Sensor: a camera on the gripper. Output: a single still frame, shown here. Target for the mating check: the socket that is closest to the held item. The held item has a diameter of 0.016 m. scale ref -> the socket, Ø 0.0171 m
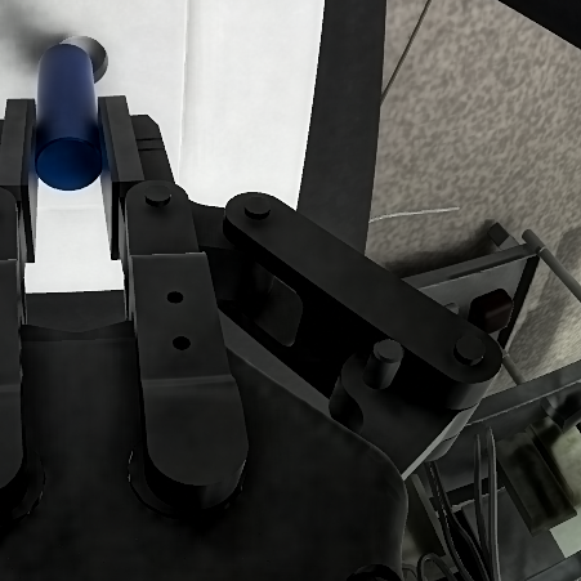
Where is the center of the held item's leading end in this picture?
(65, 67)

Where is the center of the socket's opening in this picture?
(79, 62)

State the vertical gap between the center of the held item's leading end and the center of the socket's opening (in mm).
4

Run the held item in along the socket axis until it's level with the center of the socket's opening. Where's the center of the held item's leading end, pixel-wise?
(64, 61)

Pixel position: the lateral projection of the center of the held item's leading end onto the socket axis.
(80, 68)

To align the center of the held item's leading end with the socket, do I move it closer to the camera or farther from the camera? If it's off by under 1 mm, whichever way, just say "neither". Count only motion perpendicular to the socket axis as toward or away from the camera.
neither

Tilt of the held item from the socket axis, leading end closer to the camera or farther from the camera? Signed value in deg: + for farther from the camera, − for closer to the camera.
-3.8

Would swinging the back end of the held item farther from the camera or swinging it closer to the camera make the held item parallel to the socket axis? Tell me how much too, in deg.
3.8° closer

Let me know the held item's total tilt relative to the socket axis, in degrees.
3.8
